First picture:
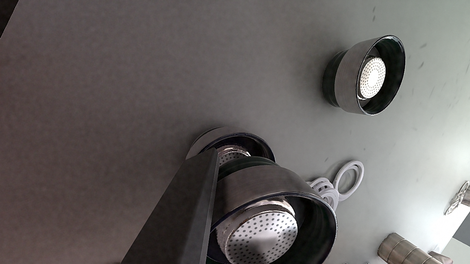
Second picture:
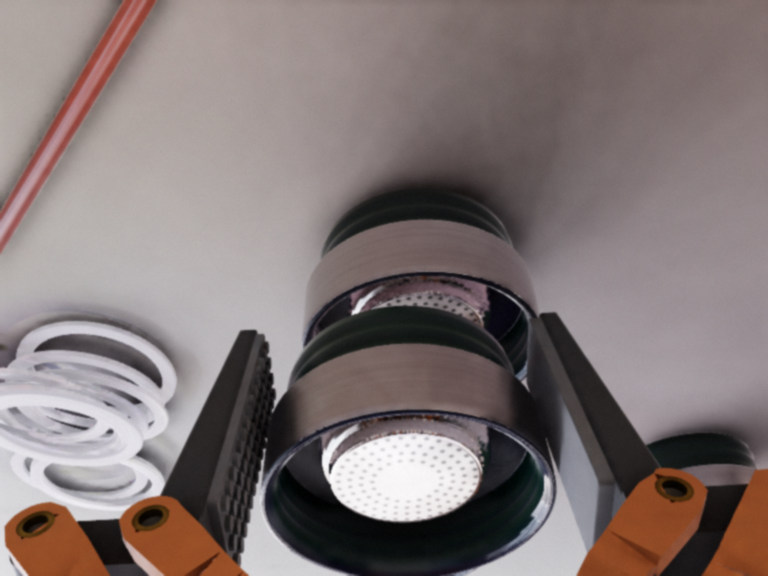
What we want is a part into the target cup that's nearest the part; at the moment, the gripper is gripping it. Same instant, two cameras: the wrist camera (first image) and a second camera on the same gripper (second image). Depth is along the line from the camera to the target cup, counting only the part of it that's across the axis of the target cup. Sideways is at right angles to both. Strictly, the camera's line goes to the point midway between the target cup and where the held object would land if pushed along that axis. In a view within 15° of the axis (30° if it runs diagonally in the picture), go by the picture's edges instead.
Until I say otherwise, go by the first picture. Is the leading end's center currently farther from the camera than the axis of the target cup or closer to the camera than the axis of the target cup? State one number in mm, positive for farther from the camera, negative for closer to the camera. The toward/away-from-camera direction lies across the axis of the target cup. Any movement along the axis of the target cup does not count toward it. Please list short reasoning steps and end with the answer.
The first picture: leading end at [245, 196], target cup at [235, 179]
The second picture: leading end at [401, 386], target cup at [422, 353]
Let g be the gap along the axis, d the offset away from the first picture's camera, and s the offset to the right in the first picture
s ≈ -1.3 mm
In the first picture it looks 12.2 mm out along the axis: 0.63 g + 0.78 d + 0.01 s = 12.2
In the second picture it looks 8.5 mm out along the axis: 0.81 g - 0.02 d + 0.58 s = 8.5
Solving: g = 11.6 mm, d = 6.3 mm
Answer: +6.3

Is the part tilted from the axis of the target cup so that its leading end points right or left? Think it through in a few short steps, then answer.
Leading end at [245, 196]
30 mm back along its center line: [263, 241]
If it were straight, that would be at [271, 236]
The difference has a component of 9.9 px left
At about 2.17 px/mm, that's 9.9 / 2.17 = 4.6 mm
Its rear end leans asin(4.6 / 30) = 9° that way, so its leading end points right
Answer: Right
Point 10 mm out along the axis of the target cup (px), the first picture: [241, 187]
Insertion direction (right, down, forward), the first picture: [-0.36, -0.26, 0.90]
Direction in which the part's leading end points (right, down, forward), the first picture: [-0.22, -0.32, 0.92]
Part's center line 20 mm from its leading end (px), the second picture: [404, 446]
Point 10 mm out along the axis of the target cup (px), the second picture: [424, 383]
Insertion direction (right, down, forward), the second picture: [-0.02, -0.75, 0.66]
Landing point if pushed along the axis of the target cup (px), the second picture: [399, 351]
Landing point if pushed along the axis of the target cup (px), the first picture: [238, 186]

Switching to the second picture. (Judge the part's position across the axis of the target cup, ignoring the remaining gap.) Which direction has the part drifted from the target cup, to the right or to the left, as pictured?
It has drifted to the left.

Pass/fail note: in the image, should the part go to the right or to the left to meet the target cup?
To the right

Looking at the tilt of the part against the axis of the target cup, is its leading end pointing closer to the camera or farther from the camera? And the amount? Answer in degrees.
9 degrees farther

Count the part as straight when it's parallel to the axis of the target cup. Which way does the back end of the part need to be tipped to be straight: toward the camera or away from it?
The back end needs to be tipped away from the camera.
